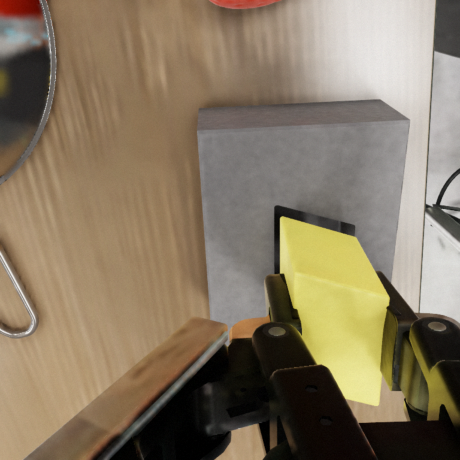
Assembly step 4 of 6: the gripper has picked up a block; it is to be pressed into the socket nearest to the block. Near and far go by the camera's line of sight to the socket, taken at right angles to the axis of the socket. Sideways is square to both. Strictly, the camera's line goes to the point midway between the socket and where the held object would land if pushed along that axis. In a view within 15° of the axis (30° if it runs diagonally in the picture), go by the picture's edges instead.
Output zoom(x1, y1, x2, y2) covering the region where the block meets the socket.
zoom(170, 120, 440, 390)
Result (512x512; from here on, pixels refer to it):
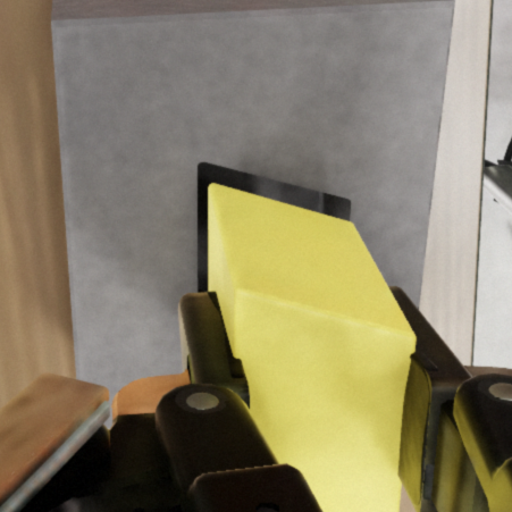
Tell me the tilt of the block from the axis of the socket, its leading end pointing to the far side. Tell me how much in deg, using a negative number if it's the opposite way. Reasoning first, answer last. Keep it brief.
Leading end at (278, 295)
30 mm back along its center line: (308, 386)
If it were straight, that would be at (313, 392)
The difference has a component of 7.6 px to the near side
At about 4.95 px/mm, that's 7.6 / 4.95 = 1.5 mm
Its rear end leans asin(1.5 / 30) = 3° that way, so its leading end points to the far side
So: 3
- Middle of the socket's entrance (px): (271, 275)
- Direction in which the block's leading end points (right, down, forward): [0.00, -0.40, 0.91]
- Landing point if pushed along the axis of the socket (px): (270, 274)
